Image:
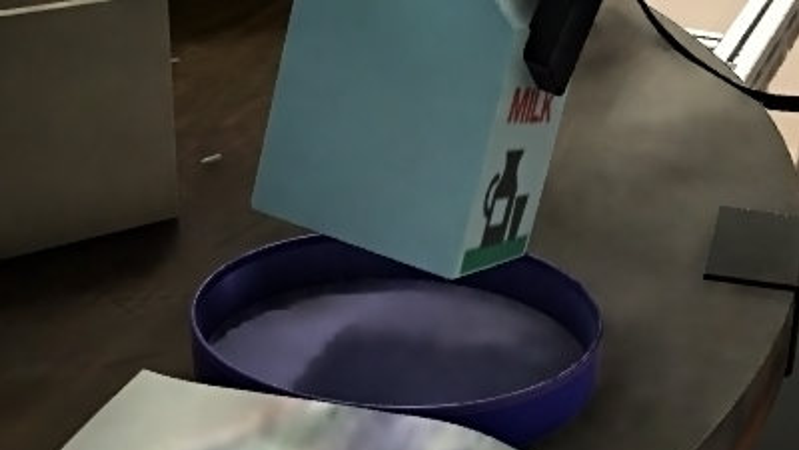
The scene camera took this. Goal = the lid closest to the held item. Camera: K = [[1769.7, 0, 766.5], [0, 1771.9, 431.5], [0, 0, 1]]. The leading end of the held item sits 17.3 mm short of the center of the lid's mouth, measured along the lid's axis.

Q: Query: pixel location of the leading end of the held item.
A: x=394, y=234

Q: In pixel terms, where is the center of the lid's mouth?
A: x=401, y=310

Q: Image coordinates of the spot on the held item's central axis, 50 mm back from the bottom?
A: x=451, y=21

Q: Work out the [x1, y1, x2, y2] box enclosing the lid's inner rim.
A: [195, 230, 597, 404]

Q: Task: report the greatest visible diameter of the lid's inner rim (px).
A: 401 px

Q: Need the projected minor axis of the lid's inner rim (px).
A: 173 px

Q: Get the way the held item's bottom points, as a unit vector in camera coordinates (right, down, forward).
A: [-0.31, 0.92, 0.25]

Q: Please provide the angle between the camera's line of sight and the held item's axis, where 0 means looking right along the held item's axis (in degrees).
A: 78.4°

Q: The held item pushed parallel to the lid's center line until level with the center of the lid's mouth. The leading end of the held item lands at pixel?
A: x=393, y=302

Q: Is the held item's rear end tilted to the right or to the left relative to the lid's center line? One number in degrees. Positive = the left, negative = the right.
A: -13.7

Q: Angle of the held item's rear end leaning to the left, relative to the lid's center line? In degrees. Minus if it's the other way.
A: -13.7

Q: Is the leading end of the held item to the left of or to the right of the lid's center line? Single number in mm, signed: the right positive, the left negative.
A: -2

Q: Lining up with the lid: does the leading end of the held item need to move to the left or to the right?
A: right

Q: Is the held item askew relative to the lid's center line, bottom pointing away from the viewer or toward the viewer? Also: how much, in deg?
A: toward, 11.8°

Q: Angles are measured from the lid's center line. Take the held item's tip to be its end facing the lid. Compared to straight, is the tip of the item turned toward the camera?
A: Yes

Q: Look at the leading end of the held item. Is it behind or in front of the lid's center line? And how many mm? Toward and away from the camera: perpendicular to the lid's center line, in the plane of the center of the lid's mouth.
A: behind, 4 mm

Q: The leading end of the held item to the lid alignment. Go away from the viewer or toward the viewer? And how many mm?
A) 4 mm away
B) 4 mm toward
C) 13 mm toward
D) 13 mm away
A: B

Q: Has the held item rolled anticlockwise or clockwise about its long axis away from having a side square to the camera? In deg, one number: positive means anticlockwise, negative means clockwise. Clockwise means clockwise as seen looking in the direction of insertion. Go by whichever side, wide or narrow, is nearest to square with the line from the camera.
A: -18.8

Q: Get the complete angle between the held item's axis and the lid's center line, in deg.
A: 18.0°
